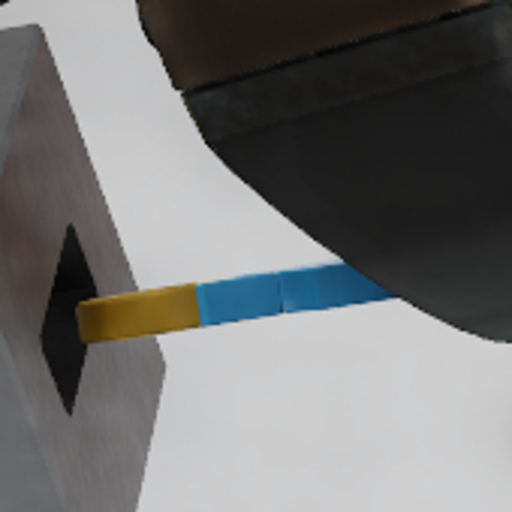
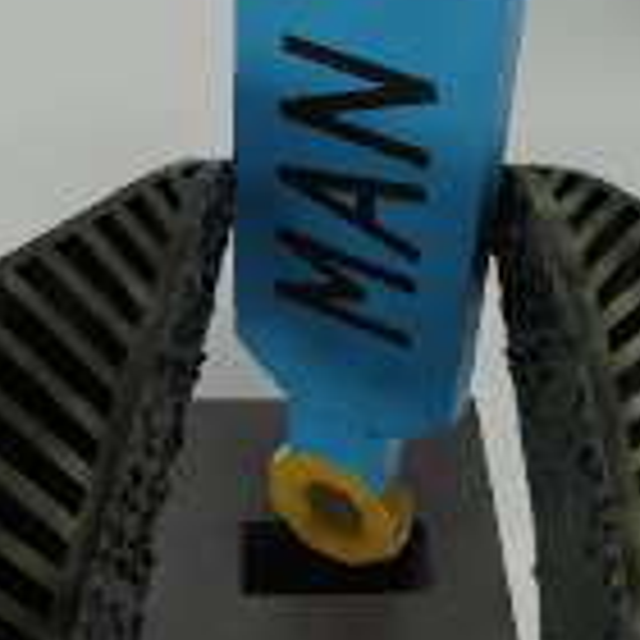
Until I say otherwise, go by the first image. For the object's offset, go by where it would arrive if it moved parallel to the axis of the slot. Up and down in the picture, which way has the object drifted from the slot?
Down

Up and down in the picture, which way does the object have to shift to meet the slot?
Up
